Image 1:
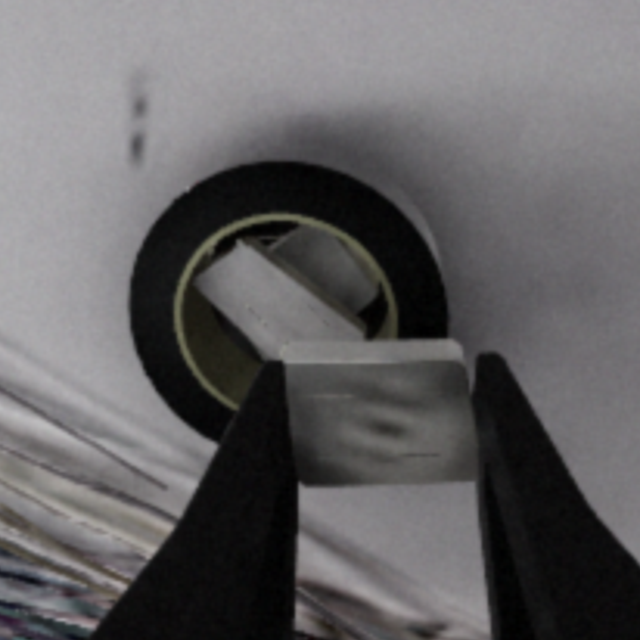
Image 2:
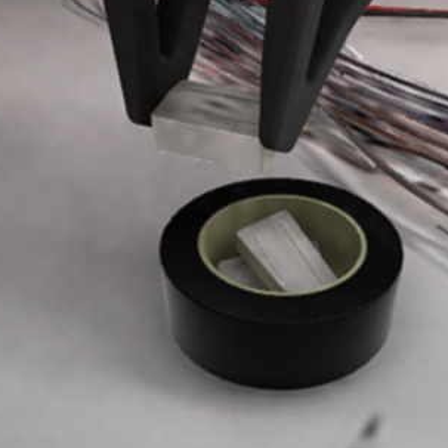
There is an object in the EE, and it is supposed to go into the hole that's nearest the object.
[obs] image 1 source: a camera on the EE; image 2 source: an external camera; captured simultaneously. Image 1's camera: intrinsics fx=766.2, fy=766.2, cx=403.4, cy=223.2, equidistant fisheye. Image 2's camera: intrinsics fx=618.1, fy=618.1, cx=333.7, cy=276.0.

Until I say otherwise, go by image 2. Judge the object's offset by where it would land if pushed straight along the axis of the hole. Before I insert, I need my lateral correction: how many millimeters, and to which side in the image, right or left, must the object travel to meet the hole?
14.1 mm, right
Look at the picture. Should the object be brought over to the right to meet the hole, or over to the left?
right
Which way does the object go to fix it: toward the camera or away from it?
Toward the camera, 11.4 mm.
